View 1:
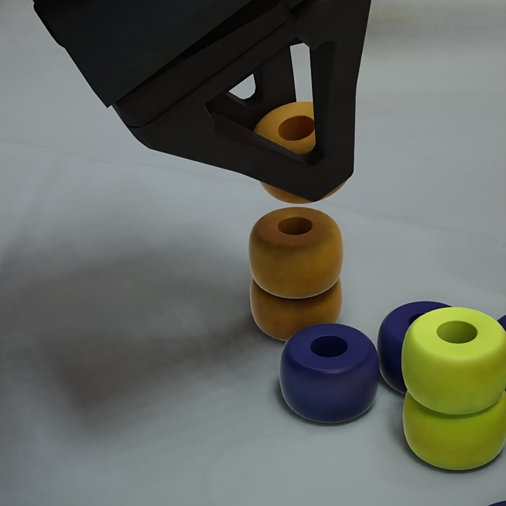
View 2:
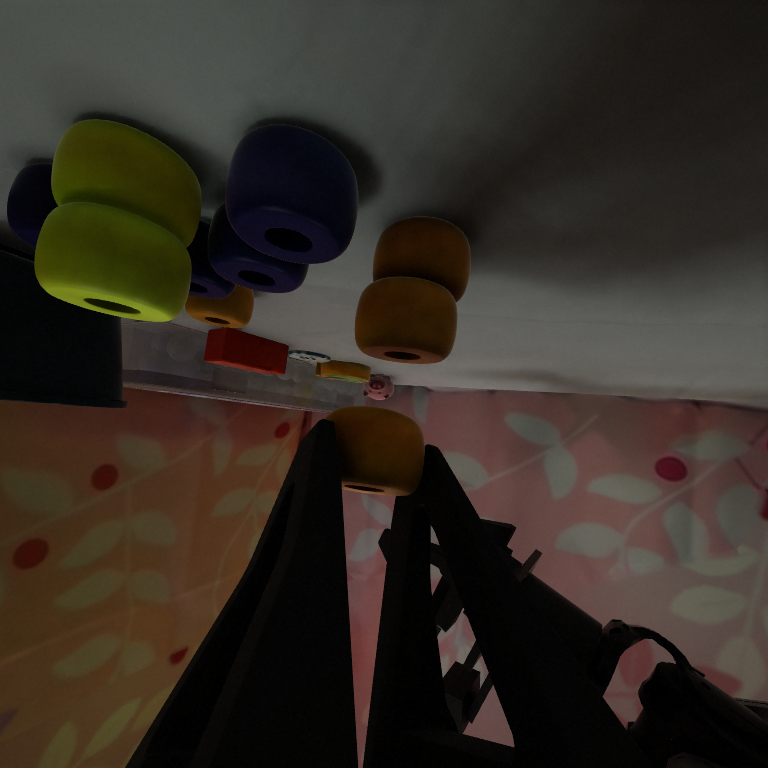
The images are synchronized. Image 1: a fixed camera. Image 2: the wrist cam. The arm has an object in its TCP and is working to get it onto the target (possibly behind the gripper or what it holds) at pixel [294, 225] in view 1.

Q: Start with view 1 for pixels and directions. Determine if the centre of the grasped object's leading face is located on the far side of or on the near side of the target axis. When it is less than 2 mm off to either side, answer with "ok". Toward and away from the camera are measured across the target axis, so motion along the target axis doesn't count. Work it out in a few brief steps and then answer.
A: View 1: leading end at [307, 176], target at [294, 225]
View 2: leading end at [374, 419], target at [402, 356]
Let g be the gap along the axis, d the offset away from view 1's camera, and s the offset to the right in view 1
s ≈ 4.1 mm
In view 1 it looks 14.1 mm out along the axis: 0.86 g + 0.51 d = 14.1
In view 2 it looks -5.6 mm across the axis (right is positive): 0.59 d - 0.81 s = -5.6
Solving: g = 18.7 mm, d = -3.9 mm
So: Near side
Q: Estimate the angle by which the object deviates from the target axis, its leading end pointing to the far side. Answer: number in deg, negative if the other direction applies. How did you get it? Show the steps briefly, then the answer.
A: If it were straight, the object would be seen about 61° from end-on
It's seen about 49° from end-on
Its back end leans 61 - 49 = 12° to the near side, so its leading end points to the far side
So: 12
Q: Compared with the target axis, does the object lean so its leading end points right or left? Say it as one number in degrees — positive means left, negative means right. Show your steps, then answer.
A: Leading end at [307, 176]
10 mm back along its center line: [301, 150]
If it were straight, that would be at [306, 145]
The difference has a component of 5.3 px left
At about 3.52 px/mm, that's 5.3 / 3.52 = 1.5 mm
Its back end leans asin(1.5 / 10) = 9° that way, so its leading end points right
So: -9
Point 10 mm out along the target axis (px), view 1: [293, 196]
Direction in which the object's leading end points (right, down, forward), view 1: [0.20, 0.70, 0.69]
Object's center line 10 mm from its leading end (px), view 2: [369, 455]
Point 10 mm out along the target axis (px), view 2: [398, 391]
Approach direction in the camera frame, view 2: [0.11, -0.99, 0.11]
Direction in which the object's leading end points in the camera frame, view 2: [0.13, -0.92, 0.38]
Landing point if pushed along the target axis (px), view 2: [382, 353]
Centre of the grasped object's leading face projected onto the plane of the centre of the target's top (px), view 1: [309, 231]
